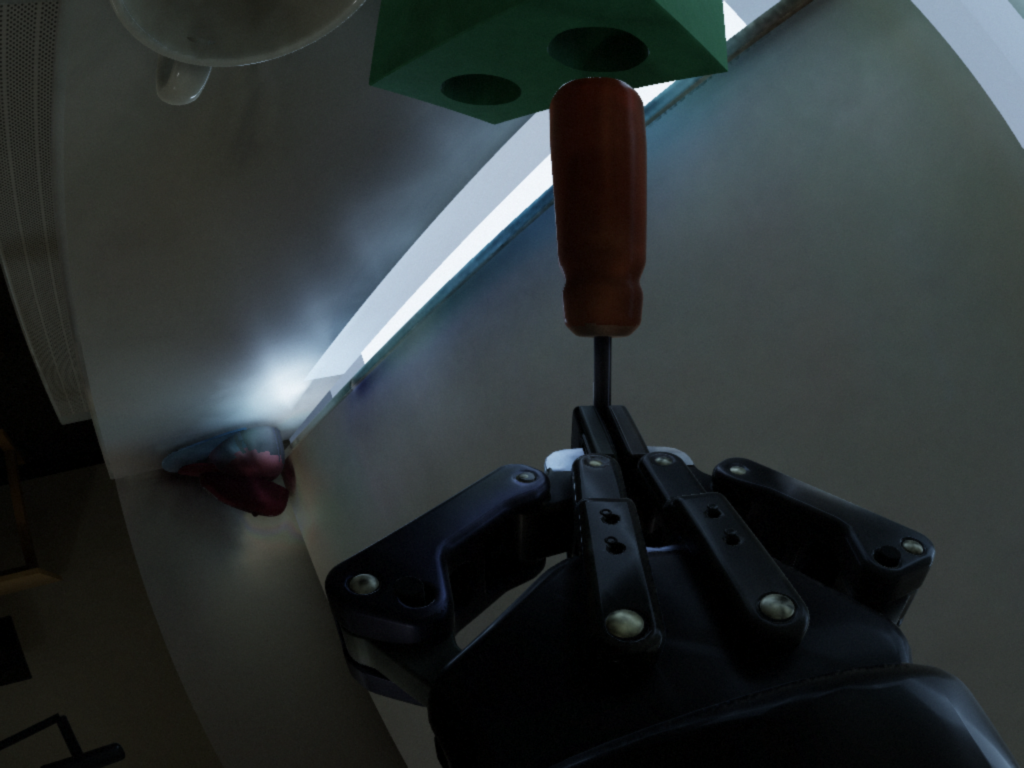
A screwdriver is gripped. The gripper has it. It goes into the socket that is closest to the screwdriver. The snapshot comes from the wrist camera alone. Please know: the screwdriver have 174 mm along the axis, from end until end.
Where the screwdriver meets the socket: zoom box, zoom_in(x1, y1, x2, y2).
zoom_in(310, 30, 820, 540)
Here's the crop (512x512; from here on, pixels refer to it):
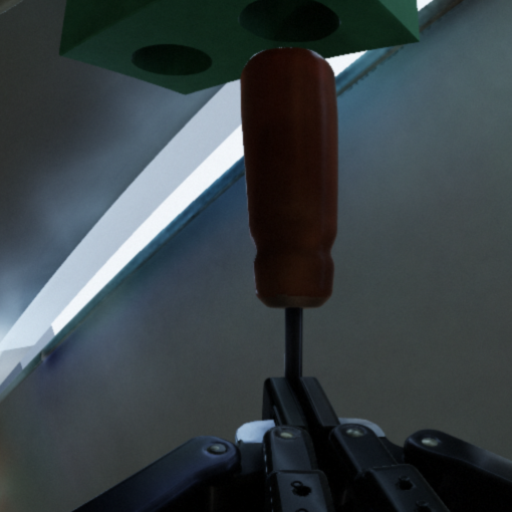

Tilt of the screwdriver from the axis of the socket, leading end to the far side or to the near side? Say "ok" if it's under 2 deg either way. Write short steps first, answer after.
If it were straight, the screwdriver would be seen about 66° from end-on
It's seen about 61° from end-on
Its back end leans 66 - 61 = 5° to the near side, so its leading end points to the far side
=> far side

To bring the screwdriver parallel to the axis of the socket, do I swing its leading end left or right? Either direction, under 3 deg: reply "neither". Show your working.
Leading end at (286,66)
50 mm back along its center line: (292,198)
If it were straight, that would be at (281,200)
The difference has a component of 10.3 px right
At about 2.98 px/mm, that's 10.3 / 2.98 = 3.5 mm
Its back end leans asin(3.5 / 50) = 4° that way, so its leading end points left
=> right

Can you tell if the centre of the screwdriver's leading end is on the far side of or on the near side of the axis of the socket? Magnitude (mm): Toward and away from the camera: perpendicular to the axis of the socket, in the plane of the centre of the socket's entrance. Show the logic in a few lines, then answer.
Leading end at (286,66), socket at (289,21)
Gap along the axis ≈ 21.9 mm
Pushed straight in, it lands at (287,14)
Its miss has a component of 6.6 px to the near side
Scale that way ≈ 1.23 px/mm
Offset = 6.6 / 1.23 = 5.4 mm
=> near side, 5.4 mm
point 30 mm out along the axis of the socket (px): (287,91)
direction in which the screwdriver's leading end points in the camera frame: [0.00, -1.00, -0.04]
